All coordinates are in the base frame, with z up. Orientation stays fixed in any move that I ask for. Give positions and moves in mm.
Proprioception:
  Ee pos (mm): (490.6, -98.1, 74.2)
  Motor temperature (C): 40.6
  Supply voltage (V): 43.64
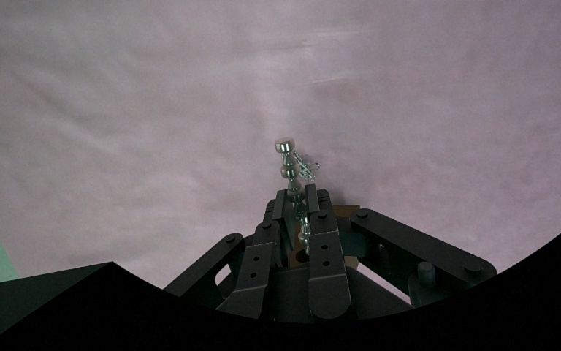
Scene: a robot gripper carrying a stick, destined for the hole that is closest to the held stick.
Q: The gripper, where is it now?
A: (490.6, -98.1, 74.2)
